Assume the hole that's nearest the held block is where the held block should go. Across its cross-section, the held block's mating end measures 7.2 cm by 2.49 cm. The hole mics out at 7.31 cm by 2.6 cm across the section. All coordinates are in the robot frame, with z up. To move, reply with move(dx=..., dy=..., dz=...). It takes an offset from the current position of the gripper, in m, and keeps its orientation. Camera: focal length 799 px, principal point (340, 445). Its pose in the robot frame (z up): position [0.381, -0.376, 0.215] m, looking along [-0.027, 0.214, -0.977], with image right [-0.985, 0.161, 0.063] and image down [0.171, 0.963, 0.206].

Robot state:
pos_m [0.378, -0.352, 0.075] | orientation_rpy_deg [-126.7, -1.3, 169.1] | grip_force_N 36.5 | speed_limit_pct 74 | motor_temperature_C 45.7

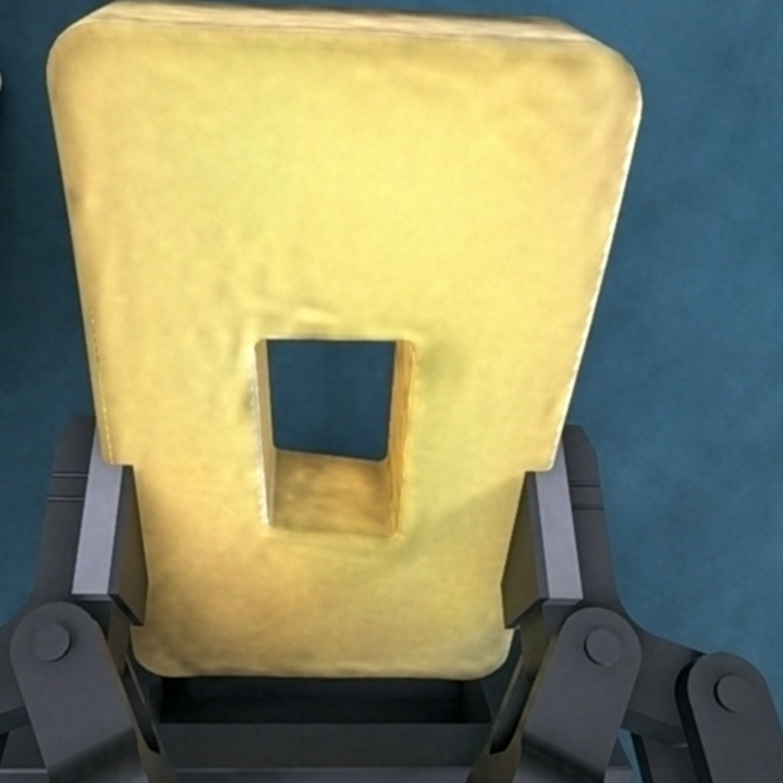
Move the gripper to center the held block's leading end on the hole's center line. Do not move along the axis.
move(dx=0.000, dy=-0.001, dz=-0.004)
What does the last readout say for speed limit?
74%
